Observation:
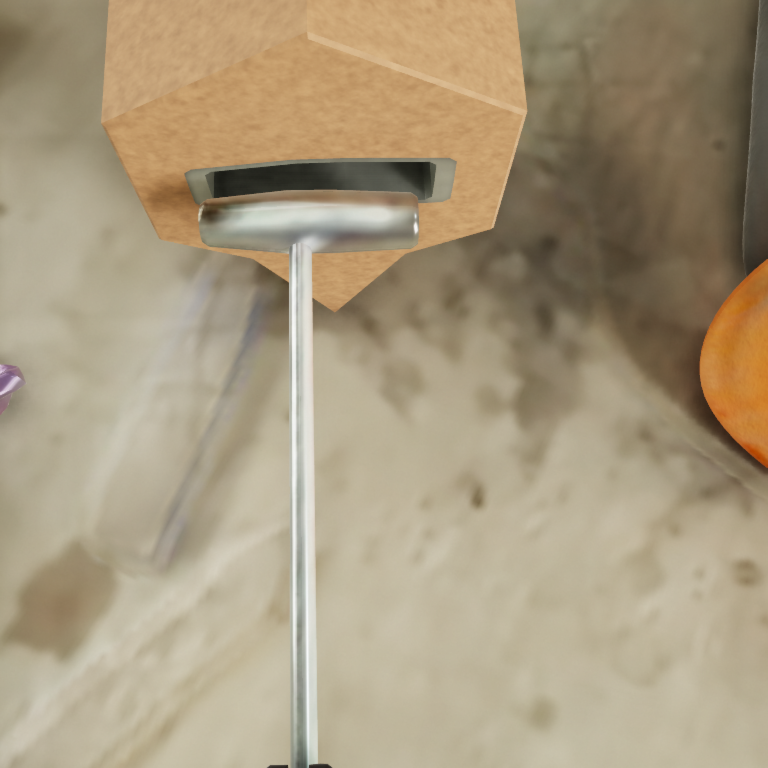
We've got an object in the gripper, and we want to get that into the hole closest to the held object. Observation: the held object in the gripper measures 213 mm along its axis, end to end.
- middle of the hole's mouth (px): [322, 184]
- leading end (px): [310, 193]
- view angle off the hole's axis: 59°
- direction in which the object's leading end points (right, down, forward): [-0.04, -0.95, 0.31]
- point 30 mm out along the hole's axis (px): [326, 335]
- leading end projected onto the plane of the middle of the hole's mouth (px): [309, 171]
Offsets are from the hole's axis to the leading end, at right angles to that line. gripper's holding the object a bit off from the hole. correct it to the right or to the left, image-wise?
to the right
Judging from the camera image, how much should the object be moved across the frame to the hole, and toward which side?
2 mm toward the right
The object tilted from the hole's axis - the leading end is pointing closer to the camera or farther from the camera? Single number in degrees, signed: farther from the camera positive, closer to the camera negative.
1
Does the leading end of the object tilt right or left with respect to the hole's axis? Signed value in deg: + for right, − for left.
0
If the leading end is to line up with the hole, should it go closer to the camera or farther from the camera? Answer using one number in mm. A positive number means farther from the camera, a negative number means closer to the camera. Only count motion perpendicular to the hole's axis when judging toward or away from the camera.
5
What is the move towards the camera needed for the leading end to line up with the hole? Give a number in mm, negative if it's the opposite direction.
-5
